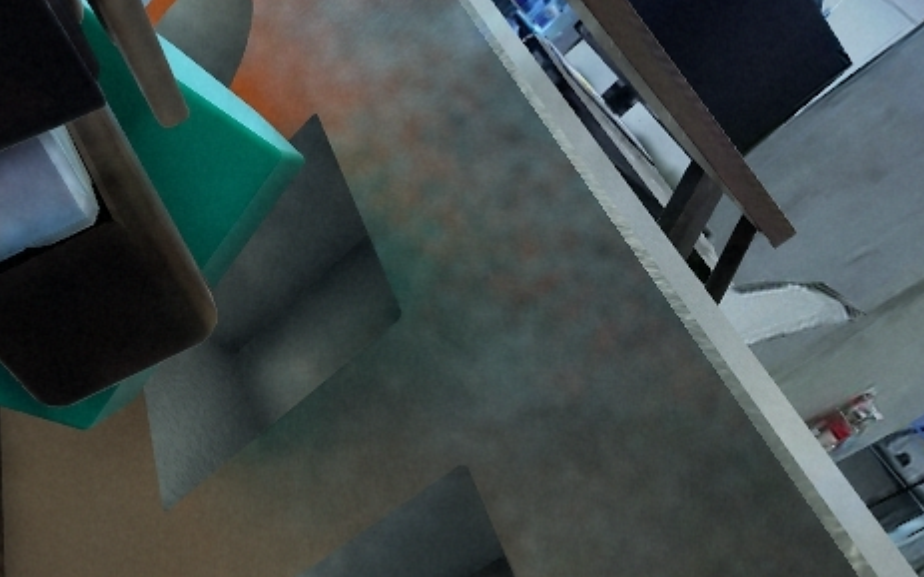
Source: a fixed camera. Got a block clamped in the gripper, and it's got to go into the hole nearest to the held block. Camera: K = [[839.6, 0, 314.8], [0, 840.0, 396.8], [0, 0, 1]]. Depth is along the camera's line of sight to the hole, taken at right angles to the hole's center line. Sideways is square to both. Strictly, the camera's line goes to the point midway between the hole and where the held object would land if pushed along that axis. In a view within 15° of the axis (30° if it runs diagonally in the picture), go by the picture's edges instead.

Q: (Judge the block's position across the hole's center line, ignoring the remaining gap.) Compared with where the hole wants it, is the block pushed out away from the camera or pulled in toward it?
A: Pushed out

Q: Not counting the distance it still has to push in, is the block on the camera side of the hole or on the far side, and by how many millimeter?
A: On the far side, 11.6 mm.

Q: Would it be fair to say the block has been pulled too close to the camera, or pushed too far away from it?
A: pushed

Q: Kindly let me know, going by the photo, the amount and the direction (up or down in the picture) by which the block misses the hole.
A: Up, 3.2 mm

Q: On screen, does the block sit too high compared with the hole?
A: Yes

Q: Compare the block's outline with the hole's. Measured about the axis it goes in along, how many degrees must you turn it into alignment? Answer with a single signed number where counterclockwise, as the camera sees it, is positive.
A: -15.6 degrees
